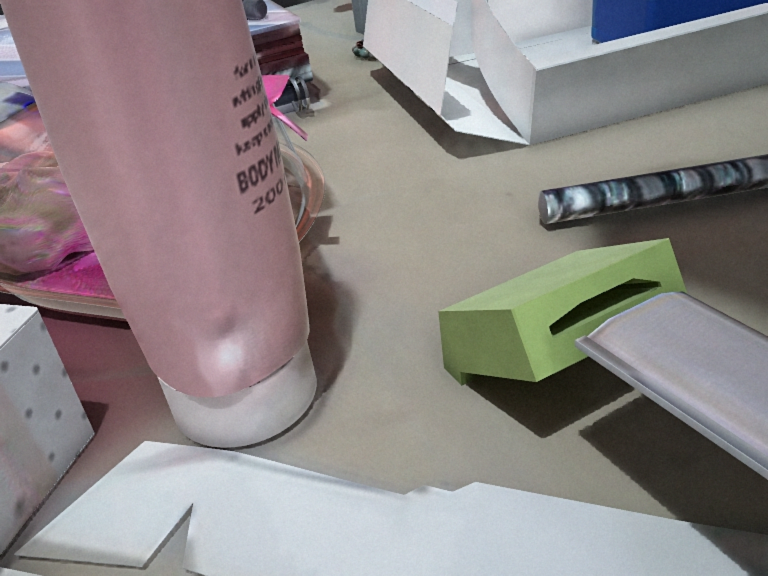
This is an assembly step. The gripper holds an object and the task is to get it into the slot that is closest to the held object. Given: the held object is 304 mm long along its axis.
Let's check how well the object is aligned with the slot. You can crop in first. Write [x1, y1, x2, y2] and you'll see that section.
[478, 180, 768, 470]
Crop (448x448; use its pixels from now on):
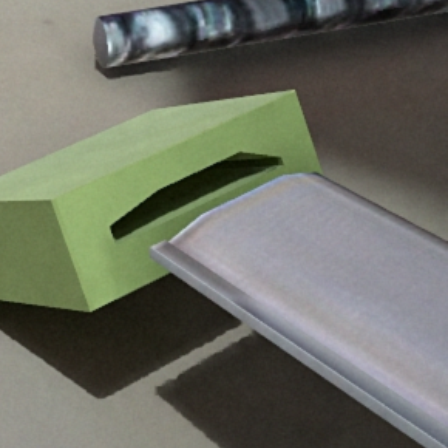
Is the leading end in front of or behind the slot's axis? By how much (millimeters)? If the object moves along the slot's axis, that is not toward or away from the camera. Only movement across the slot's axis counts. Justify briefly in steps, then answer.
Leading end at (235, 206), slot at (197, 189)
Gap along the axis ≈ 10.5 mm
Pushed straight in, it lands at (189, 207)
Its miss has a component of 8.9 px toward the viewer
Scale that way ≈ 5.59 px/mm
Offset = 8.9 / 5.59 = 1.6 mm
Final answer: 1.6 mm in front
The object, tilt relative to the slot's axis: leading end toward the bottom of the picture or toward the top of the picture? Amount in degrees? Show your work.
Leading end at (235, 206)
20 mm back along its center line: (348, 274)
If it were straight, that would be at (338, 205)
The difference has a component of 70.0 px toward the bottom of the picture
At about 7.9 px/mm, that's 70.0 / 7.9 = 8.9 mm
Its rear end leans asin(8.9 / 20) = 26° that way, so its leading end points toward the top of the picture
Final answer: 26° up
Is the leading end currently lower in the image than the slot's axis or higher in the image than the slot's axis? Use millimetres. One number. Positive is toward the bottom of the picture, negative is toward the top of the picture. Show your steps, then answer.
Leading end at (235, 206), slot at (197, 189)
Gap along the axis ≈ 10.5 mm
Pushed straight in, it lands at (189, 207)
Its miss has a component of 18.2 px toward the bottom of the picture
Scale that way ≈ 6.72 px/mm
Offset = 18.2 / 6.72 = 2.7 mm
Final answer: 2.7
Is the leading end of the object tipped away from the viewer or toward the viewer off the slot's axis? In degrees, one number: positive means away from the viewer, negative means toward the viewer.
-11
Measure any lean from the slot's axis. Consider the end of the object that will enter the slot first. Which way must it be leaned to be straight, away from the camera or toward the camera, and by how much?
Away from the camera, 11°
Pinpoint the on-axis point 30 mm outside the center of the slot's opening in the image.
(345, 183)
